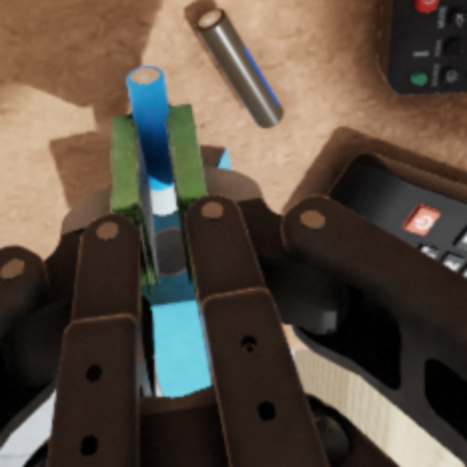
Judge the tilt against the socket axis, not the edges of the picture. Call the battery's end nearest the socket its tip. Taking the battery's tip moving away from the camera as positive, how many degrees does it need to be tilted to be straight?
2°
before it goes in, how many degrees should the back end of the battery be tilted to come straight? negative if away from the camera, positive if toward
+2°
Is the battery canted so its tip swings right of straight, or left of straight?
Left
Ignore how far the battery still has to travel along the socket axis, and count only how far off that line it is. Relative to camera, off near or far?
Far
